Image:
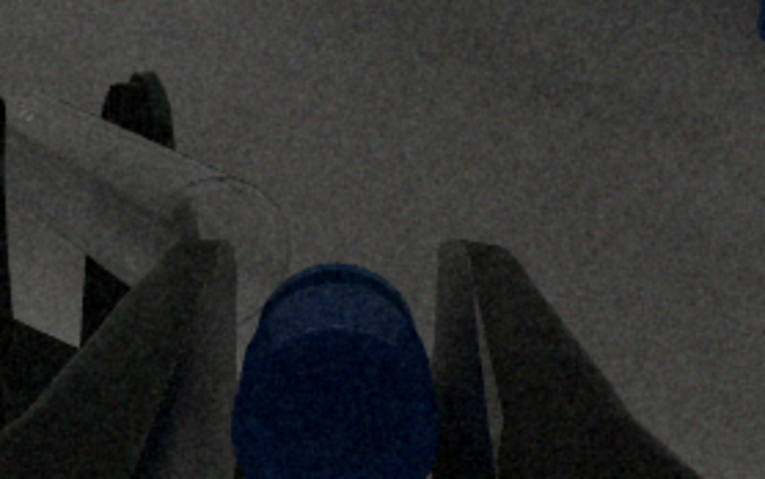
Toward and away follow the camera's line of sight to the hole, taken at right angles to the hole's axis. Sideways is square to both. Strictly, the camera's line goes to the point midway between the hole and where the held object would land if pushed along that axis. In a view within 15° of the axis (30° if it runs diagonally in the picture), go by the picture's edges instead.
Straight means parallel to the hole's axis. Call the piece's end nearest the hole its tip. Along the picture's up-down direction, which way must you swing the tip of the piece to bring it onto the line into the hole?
Downward

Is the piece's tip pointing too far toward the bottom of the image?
No

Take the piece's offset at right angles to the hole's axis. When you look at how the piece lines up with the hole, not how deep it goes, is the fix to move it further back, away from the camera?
No

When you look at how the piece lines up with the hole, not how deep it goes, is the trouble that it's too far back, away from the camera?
Yes

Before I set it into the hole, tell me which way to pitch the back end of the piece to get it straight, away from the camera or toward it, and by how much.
Away from the camera by 14°

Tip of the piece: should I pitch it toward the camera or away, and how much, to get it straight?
Toward, 14°

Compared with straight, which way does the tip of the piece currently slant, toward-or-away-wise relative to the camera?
Away from the camera
